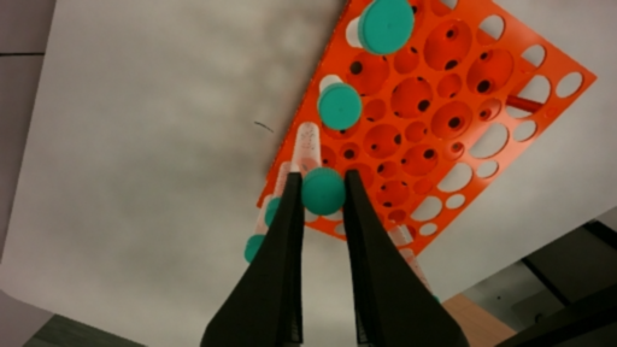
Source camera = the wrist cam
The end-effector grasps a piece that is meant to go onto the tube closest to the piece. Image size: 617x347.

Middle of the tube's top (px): (305, 170)
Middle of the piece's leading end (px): (322, 187)
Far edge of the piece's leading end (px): (322, 207)
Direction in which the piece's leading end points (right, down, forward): [0.05, -0.31, 0.95]
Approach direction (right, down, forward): [0.02, -0.48, 0.87]
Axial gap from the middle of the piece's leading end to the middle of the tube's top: 14 mm
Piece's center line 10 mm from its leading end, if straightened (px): (323, 199)
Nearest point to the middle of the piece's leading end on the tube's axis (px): (305, 184)
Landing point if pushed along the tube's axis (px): (321, 173)
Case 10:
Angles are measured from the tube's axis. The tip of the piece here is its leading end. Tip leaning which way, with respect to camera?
Away from the camera.
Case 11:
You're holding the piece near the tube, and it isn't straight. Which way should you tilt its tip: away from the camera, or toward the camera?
toward
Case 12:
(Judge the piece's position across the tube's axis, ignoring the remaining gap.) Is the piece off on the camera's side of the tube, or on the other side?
the other side
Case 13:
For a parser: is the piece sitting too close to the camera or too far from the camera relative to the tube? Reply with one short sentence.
It is too far from the camera.
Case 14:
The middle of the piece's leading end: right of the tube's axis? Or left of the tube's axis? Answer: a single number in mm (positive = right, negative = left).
+9
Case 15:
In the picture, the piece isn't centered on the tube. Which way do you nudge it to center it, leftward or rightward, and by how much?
Leftward, 9 mm
